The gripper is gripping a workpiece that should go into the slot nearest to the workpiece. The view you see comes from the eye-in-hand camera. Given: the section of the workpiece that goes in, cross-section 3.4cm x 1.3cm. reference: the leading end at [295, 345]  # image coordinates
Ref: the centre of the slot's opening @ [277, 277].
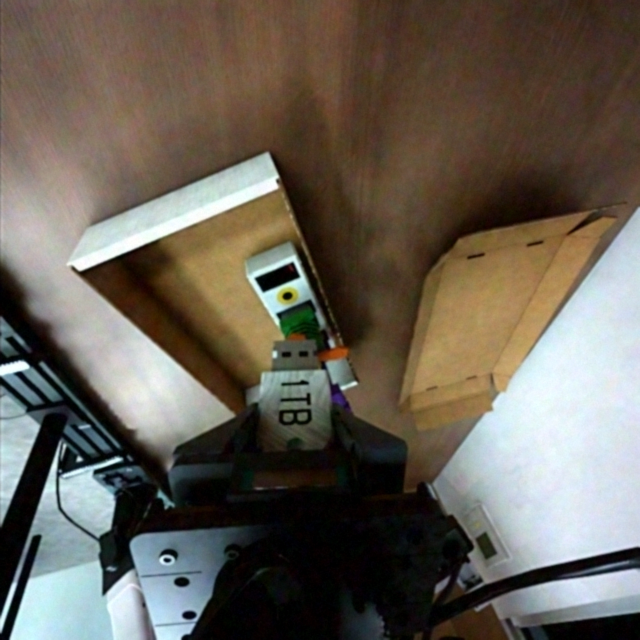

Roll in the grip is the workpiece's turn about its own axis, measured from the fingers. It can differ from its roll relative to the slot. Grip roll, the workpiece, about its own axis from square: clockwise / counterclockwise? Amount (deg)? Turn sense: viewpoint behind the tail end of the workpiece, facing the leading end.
0°
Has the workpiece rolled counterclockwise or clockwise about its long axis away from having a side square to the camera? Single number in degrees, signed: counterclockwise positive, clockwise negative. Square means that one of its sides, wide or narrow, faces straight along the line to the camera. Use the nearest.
+1
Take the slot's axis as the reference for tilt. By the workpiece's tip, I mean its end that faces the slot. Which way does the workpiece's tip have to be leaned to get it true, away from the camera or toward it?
Toward
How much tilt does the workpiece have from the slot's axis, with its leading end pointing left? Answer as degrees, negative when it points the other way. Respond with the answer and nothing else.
-9
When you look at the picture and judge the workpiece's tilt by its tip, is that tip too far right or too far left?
The tip is too far right.
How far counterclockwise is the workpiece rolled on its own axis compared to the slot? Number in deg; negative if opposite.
-20
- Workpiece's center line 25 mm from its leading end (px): [295, 366]
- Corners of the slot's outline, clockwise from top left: [256, 278], [292, 263], [298, 276], [263, 291]
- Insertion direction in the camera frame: [-0.24, -0.68, 0.69]
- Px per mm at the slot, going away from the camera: 0.8
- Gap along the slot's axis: 93.5 mm
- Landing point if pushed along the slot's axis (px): [277, 277]
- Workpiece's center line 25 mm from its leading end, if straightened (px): [301, 369]
